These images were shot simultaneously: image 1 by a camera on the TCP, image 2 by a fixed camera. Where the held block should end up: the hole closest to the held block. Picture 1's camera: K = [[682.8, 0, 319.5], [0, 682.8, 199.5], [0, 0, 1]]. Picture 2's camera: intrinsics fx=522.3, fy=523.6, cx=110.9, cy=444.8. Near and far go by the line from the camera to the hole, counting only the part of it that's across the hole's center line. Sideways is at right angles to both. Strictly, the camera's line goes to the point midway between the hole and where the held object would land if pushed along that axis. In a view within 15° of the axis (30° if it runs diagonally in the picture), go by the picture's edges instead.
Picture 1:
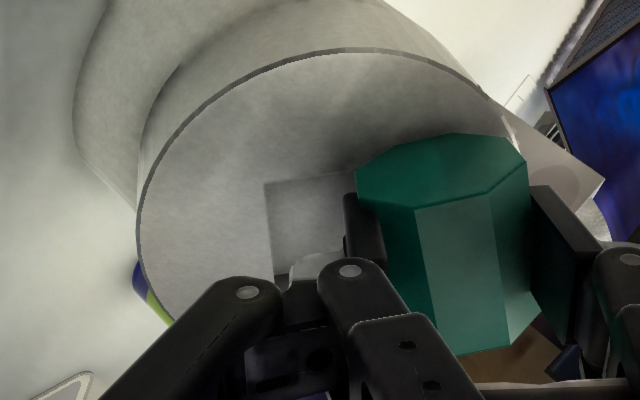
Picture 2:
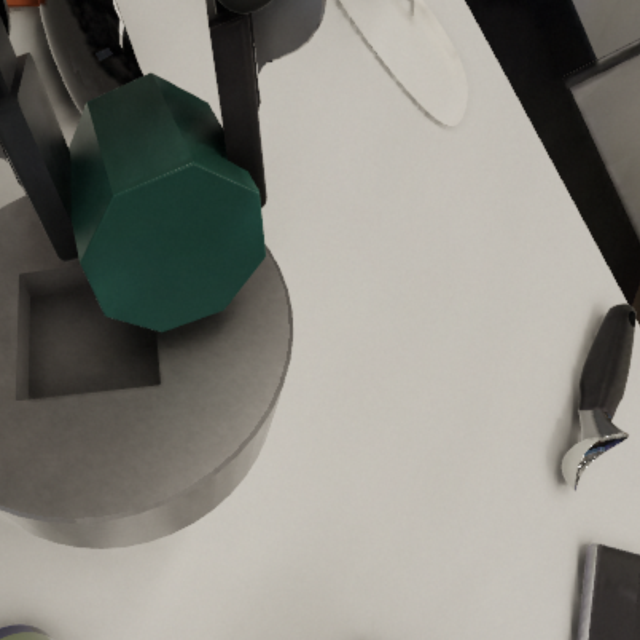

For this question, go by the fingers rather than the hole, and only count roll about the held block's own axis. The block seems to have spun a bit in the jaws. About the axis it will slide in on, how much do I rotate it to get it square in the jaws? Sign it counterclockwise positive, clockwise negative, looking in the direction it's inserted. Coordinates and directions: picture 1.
-11°
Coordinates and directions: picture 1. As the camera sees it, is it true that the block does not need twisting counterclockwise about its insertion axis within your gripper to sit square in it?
Yes
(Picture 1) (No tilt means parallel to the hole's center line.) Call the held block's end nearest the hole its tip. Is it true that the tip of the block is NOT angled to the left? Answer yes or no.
yes
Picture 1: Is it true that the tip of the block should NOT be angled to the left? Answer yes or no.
no
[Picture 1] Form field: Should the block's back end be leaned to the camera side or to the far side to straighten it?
The back end should be leaned 13° to the far side.
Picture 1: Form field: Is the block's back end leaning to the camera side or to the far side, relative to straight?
The back end leans 13° to the camera side.
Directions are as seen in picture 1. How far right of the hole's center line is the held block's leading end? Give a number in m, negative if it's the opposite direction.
0.0273
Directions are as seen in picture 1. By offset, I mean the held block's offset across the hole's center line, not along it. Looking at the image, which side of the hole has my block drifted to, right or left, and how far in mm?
Right, 27.3 mm
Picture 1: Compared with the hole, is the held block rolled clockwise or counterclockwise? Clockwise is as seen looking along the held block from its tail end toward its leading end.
counterclockwise
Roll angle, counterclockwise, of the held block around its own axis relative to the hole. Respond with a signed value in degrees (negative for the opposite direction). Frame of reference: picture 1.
9
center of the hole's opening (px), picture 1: (338, 234)
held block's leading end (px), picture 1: (435, 207)
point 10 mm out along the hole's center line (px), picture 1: (346, 256)
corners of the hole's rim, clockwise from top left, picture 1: (262, 182), (406, 161), (403, 278), (276, 299)
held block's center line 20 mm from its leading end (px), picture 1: (449, 242)
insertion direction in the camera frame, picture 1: [-0.19, -0.56, 0.80]
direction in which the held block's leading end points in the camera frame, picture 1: [-0.02, -0.42, 0.91]
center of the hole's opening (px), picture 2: (84, 325)
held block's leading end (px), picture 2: (174, 270)
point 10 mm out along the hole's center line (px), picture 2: (77, 303)
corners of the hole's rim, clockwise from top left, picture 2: (19, 273), (149, 255), (160, 385), (15, 401)
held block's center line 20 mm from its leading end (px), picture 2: (155, 204)
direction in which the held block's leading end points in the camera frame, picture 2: [0.32, 0.50, 0.80]
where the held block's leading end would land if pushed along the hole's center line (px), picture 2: (175, 285)
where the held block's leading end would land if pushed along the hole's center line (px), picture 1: (427, 193)
